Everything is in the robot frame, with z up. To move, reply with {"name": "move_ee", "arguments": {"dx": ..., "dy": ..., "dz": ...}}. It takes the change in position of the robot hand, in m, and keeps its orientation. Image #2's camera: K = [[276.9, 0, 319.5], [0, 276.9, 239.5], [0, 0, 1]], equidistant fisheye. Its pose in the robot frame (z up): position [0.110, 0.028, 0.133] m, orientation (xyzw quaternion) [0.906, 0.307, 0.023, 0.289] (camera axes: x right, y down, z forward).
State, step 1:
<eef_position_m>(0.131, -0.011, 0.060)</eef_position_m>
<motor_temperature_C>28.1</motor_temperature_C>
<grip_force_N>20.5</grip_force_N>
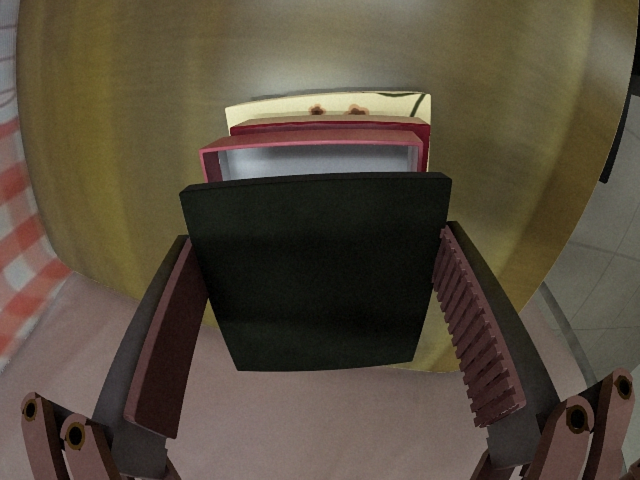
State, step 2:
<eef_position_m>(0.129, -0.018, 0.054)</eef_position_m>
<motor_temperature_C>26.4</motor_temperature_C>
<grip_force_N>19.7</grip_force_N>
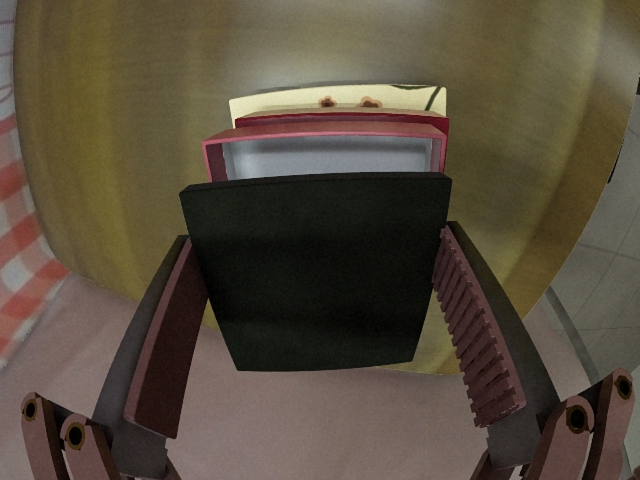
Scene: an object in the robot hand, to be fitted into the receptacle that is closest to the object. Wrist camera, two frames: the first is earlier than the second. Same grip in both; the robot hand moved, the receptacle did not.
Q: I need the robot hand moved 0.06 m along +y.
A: {"name": "move_ee", "arguments": {"dx": 0.000, "dy": 0.060, "dz": 0.000}}

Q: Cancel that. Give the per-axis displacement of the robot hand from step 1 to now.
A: (-0.002, -0.007, -0.006)

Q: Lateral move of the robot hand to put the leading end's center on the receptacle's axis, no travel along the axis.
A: {"name": "move_ee", "arguments": {"dx": -0.005, "dy": 0.006, "dz": 0.000}}
